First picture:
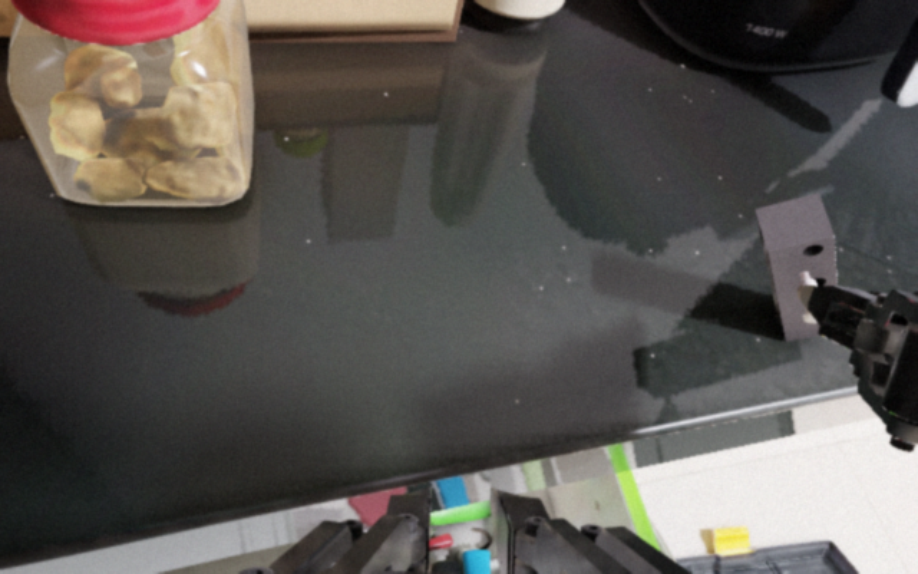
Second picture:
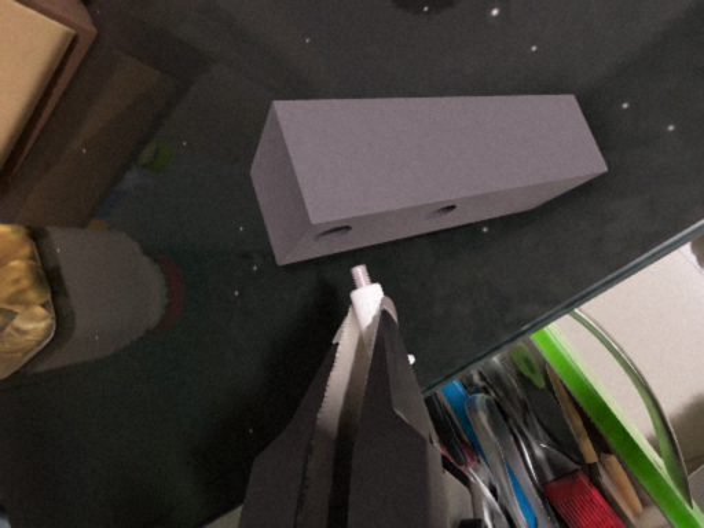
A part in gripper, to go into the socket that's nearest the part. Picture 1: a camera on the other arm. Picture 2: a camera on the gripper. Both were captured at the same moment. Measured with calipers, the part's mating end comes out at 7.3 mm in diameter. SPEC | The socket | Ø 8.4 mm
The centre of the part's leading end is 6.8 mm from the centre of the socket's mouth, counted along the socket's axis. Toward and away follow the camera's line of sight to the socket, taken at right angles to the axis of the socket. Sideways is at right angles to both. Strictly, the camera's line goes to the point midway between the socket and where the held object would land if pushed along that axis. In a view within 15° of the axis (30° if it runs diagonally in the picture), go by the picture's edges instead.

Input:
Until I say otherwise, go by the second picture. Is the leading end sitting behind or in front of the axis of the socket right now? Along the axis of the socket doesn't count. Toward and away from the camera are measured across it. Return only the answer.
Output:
Behind
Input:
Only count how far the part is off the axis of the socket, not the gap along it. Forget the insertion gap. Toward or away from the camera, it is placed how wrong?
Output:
Too far away from the camera
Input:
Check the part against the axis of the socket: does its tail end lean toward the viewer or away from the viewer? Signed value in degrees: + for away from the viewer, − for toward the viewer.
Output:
0.8
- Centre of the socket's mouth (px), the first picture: (813, 250)
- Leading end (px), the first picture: (804, 273)
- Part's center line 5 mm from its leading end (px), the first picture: (806, 282)
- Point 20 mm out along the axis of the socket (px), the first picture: (825, 287)
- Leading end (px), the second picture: (357, 266)
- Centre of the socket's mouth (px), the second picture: (332, 234)
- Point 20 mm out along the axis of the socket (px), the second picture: (362, 327)
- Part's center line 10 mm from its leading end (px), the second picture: (371, 309)
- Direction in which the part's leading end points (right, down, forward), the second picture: [-0.31, -0.94, 0.14]
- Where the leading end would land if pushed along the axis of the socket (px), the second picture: (347, 238)
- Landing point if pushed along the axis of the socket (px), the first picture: (800, 260)
